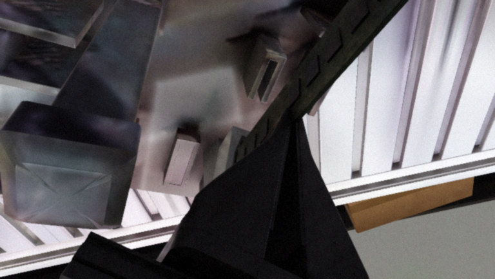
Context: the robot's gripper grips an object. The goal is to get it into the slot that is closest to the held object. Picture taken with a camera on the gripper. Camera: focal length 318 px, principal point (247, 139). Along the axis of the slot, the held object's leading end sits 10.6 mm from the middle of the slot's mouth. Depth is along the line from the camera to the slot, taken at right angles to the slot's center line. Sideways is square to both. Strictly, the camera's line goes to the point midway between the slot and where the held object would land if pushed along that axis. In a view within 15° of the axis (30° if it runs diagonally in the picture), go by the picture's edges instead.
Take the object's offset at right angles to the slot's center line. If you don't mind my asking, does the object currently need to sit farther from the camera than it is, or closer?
farther
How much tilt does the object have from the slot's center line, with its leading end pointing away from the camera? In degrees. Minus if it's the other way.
-3.8
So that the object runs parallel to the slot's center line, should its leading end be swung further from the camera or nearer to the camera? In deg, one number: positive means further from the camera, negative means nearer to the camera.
+3.8
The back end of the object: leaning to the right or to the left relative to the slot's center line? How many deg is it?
right, 0.6 deg
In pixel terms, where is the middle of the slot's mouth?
(241, 164)
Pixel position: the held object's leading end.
(236, 169)
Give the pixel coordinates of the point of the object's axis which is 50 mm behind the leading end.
(276, 119)
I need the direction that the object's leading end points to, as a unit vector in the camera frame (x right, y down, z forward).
[-0.42, 0.55, 0.73]
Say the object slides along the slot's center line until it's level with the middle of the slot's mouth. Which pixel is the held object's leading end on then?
(230, 176)
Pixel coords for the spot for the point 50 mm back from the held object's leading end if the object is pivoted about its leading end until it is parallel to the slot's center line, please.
(273, 122)
